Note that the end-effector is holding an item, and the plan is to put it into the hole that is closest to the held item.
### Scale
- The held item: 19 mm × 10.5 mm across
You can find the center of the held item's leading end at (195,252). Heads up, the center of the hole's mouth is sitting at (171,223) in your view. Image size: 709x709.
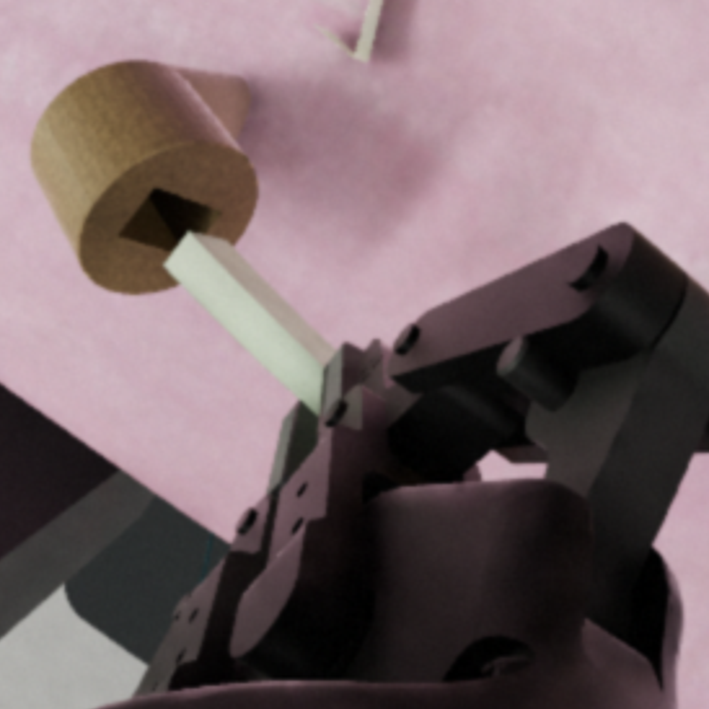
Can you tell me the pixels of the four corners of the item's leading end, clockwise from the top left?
(188,231), (226,240), (202,272), (163,265)
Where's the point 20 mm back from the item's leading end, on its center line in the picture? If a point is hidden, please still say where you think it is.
(256,308)
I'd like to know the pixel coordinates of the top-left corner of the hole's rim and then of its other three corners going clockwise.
(154,187), (223,212), (186,256), (117,235)
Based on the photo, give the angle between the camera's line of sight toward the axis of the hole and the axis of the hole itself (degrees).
50
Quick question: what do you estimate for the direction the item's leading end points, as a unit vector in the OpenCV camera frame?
[-0.68, -0.65, 0.34]
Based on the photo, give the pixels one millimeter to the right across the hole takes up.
4.0
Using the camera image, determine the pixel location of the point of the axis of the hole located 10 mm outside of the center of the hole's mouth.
(188,250)
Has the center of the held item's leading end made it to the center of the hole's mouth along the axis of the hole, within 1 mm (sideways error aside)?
No
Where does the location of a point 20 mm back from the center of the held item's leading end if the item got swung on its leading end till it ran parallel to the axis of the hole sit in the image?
(235,313)
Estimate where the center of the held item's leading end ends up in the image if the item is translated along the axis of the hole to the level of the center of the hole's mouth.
(165,206)
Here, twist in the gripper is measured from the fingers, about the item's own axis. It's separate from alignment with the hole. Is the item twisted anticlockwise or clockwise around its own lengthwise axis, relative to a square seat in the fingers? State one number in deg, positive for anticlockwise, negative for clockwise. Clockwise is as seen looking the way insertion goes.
-5
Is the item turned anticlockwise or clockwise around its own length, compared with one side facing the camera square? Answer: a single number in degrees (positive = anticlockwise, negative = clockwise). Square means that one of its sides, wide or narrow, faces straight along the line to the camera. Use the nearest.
14
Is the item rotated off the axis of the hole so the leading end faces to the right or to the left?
Left
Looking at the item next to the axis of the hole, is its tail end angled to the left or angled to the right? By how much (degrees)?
13° right
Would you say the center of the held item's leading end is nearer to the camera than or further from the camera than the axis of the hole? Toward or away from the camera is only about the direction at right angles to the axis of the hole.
Nearer
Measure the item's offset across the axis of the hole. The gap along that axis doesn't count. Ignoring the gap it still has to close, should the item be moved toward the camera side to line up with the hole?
No
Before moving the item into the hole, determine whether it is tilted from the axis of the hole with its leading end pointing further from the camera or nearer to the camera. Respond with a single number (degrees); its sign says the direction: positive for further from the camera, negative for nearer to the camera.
-13
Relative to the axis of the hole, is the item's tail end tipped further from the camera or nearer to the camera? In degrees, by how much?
13° further
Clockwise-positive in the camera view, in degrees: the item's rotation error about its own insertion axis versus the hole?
5°
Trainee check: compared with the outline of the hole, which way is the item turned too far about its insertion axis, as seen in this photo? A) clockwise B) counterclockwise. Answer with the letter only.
A
